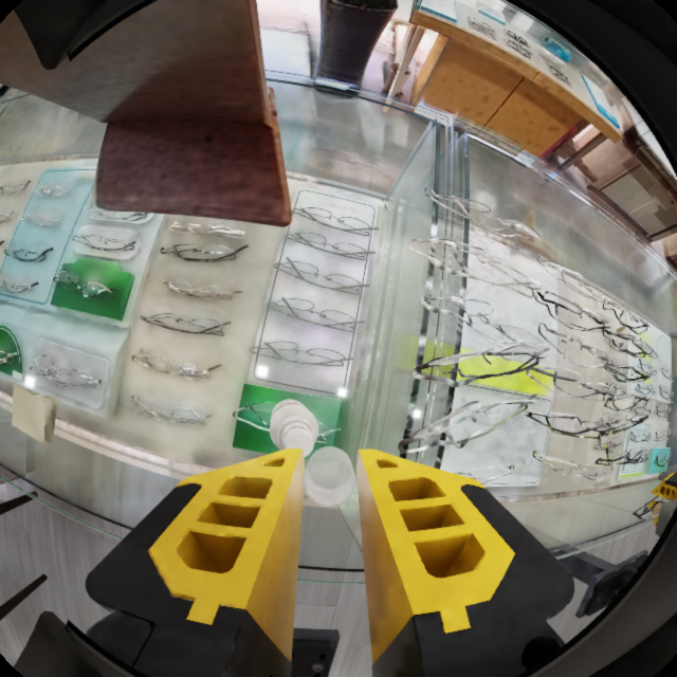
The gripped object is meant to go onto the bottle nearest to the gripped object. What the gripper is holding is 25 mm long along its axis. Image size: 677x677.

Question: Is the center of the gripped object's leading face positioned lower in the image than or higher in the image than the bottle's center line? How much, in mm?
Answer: lower, 3.9 mm
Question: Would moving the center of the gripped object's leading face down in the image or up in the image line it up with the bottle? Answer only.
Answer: up
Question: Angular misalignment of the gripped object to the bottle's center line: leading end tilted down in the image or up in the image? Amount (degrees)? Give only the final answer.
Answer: down, 5°
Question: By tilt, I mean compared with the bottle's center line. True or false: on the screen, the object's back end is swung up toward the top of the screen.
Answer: True
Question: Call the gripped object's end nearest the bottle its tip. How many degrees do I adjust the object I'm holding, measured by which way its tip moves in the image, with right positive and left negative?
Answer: -9°
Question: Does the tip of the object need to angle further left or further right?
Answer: Further left
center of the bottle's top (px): x=299, y=445
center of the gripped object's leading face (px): x=329, y=468
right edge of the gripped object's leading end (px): x=352, y=467
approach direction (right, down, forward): [-0.18, 0.14, 0.97]
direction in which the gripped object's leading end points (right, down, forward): [-0.02, 0.22, 0.97]
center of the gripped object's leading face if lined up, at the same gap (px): x=303, y=458
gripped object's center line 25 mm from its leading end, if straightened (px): x=342, y=489
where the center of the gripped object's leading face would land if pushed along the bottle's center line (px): x=321, y=453
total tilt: 10°
